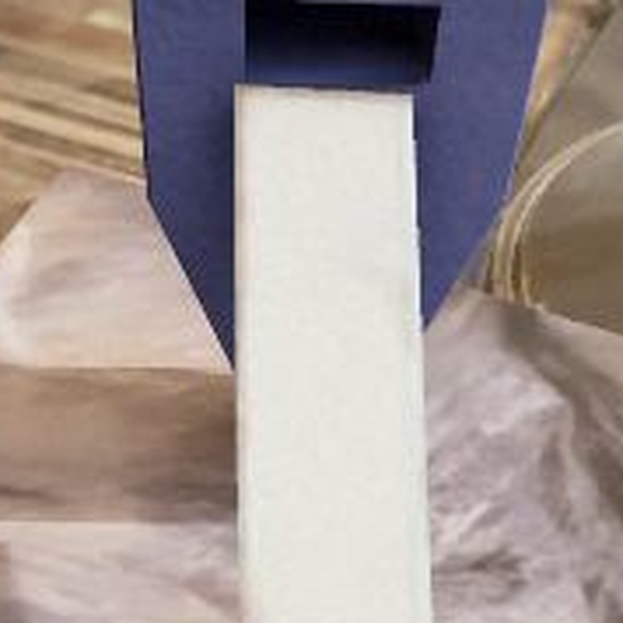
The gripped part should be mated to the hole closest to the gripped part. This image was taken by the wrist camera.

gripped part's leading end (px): [321, 114]
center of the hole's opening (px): [341, 44]
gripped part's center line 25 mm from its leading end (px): [325, 251]
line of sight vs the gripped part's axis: 33 degrees
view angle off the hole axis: 22 degrees
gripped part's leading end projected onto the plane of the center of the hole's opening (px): [317, 88]

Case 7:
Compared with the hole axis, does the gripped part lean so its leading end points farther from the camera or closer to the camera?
closer

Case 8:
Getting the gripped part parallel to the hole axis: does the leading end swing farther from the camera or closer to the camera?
farther

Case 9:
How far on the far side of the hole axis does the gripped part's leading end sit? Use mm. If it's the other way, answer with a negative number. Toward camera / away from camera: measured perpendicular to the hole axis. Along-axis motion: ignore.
3.2

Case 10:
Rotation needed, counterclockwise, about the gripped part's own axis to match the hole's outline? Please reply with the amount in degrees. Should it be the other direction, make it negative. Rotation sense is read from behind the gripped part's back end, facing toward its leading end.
-1

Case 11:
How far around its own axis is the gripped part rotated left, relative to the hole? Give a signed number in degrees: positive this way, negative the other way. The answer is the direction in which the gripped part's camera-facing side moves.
1

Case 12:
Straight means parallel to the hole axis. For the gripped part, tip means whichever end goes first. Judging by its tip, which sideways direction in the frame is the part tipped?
Right

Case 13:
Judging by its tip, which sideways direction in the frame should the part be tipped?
Left
